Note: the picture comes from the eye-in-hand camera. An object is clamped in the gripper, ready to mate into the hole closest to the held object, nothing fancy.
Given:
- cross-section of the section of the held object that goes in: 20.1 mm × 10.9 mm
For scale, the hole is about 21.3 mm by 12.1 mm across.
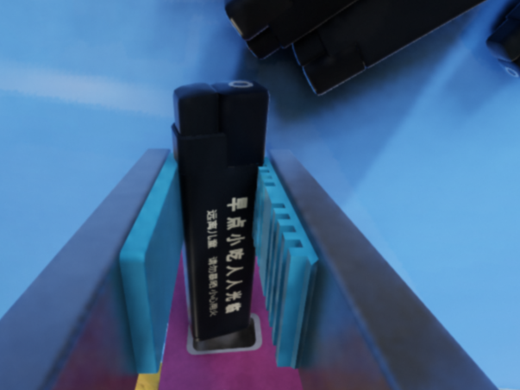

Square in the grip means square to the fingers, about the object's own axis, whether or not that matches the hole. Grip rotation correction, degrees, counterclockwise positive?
-16°

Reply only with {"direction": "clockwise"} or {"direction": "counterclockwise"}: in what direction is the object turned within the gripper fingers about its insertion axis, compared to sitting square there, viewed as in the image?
{"direction": "counterclockwise"}

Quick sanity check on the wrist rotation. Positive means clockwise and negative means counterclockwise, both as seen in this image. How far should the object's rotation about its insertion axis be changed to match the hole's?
16°

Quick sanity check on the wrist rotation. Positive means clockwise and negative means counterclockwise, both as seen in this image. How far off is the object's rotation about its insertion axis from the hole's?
-16°

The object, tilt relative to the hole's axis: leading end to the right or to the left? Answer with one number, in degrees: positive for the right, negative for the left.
-8

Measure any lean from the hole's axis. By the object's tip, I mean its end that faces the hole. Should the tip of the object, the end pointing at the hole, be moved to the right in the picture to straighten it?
Yes

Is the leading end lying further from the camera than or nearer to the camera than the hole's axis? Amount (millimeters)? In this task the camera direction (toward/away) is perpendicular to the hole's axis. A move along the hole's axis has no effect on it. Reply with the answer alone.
Further, 3.0 mm

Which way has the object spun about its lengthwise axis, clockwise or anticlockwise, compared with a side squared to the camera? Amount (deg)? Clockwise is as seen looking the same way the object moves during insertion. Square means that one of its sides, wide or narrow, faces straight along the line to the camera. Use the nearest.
Anticlockwise, 16°

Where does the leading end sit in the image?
[218, 323]

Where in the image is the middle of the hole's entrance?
[223, 332]

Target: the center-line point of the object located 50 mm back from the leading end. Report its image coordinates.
[218, 202]

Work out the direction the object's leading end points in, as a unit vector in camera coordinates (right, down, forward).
[-0.01, 0.81, 0.58]

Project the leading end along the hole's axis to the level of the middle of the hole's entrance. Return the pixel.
[219, 326]
